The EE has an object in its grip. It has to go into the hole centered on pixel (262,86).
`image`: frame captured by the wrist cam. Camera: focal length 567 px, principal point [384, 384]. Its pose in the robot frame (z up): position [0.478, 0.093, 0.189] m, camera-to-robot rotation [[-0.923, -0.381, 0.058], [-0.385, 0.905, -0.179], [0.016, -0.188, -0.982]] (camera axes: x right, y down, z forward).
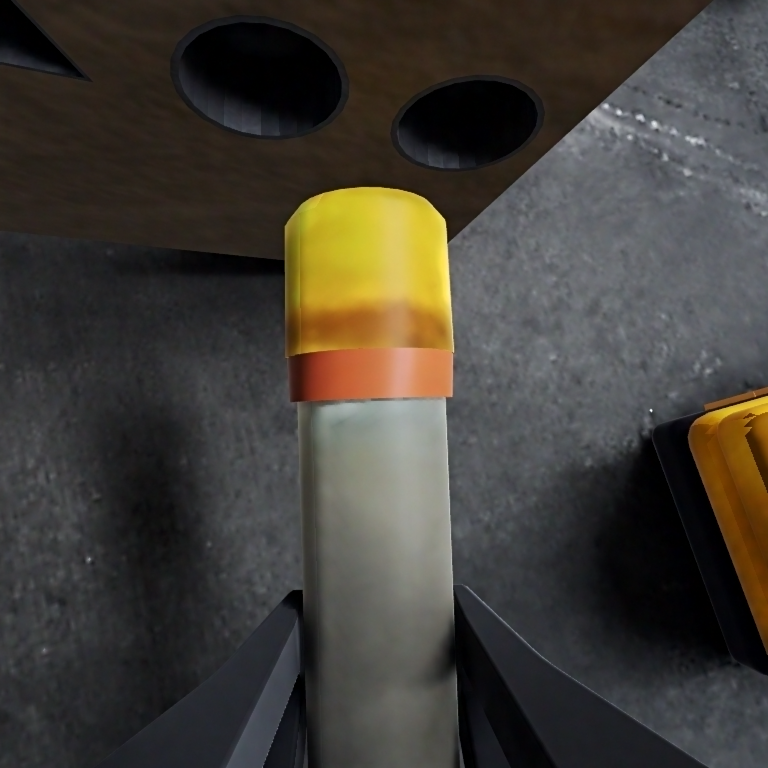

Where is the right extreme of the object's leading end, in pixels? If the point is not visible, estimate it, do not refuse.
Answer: [437, 213]

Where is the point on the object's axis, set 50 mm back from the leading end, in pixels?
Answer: [375, 498]

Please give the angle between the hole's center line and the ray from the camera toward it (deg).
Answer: 51.8°

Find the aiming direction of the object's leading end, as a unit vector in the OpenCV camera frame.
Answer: [-0.04, -1.00, 0.04]

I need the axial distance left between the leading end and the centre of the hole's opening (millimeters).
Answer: 26.5 mm

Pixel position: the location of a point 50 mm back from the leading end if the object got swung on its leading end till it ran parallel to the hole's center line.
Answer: [376, 501]

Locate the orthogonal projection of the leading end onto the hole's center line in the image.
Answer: [263, 218]

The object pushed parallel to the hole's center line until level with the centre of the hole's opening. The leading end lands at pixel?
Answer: [360, 81]

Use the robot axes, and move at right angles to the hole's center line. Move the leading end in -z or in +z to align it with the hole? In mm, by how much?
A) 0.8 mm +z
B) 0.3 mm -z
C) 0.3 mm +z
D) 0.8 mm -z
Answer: D

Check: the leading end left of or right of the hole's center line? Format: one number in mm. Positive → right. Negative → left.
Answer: +18.0

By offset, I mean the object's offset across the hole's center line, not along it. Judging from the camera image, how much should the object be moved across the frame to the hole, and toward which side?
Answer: 18.0 mm toward the left

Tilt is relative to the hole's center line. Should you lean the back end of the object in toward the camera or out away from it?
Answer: toward

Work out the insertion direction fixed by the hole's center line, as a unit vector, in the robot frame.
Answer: [0.42, -0.91, 0.00]

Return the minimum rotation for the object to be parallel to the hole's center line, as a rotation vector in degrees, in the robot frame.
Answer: [8, 4, 0]

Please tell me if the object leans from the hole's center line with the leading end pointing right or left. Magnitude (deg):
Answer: left, 0.5°

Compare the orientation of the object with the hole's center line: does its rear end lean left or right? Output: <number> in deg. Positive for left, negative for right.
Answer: -0.5

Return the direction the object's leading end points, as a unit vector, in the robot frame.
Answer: [0.42, -0.90, 0.15]

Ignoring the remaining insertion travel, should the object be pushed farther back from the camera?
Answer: Yes.

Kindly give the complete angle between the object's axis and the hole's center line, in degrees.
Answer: 8.4°
